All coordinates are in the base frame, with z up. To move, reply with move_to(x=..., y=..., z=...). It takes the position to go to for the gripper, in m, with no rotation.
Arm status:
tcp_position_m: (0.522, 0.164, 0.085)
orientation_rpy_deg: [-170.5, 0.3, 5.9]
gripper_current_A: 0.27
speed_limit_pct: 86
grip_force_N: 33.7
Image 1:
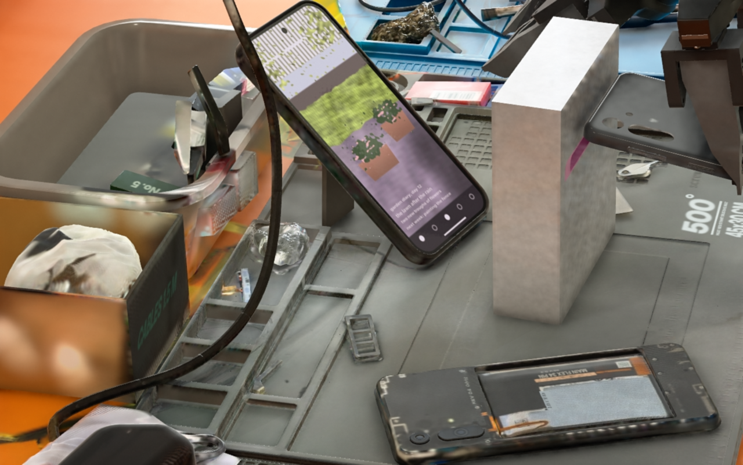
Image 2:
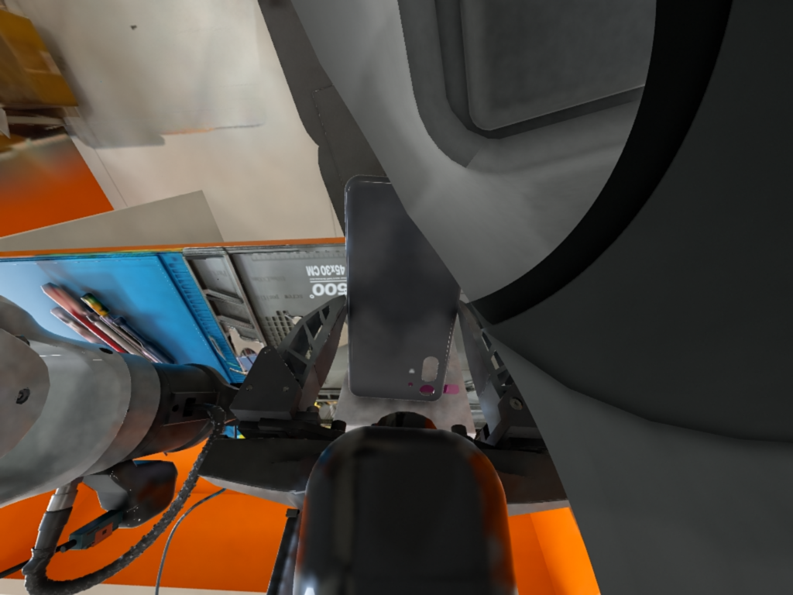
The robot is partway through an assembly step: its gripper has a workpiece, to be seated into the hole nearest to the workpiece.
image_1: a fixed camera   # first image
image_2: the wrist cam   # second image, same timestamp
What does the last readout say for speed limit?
86%

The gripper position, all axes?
(0.522, 0.164, 0.085)
